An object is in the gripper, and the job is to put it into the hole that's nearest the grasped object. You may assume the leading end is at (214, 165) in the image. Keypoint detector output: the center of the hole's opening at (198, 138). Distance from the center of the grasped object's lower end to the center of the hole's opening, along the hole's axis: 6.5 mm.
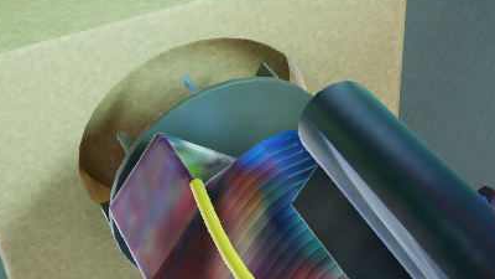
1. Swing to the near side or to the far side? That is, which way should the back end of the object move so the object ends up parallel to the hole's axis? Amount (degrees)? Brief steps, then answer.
Leading end at (214, 165)
30 mm back along its center line: (262, 233)
If it were straight, that would be at (255, 243)
The difference has a component of 4.9 px to the near side
At about 2.44 px/mm, that's 4.9 / 2.44 = 2.0 mm
Its back end leans asin(2.0 / 30) = 4° that way, so its leading end points to the far side
So: Far side, 4°
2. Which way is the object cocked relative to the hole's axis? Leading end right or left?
Left
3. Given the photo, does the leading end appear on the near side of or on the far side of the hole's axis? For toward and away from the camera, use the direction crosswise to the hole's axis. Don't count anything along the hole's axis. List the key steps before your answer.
Leading end at (214, 165), hole at (198, 138)
Gap along the axis ≈ 6.5 mm
Pushed straight in, it lands at (206, 149)
Its miss has a component of 14.1 px to the far side
Scale that way ≈ 2.49 px/mm
Offset = 14.1 / 2.49 = 5.7 mm
So: Far side
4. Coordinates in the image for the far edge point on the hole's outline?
(234, 207)
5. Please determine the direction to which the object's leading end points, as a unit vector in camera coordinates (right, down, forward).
[-0.43, -0.48, 0.76]
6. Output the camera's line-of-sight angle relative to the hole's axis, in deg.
46°
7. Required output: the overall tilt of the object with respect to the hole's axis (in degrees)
7°
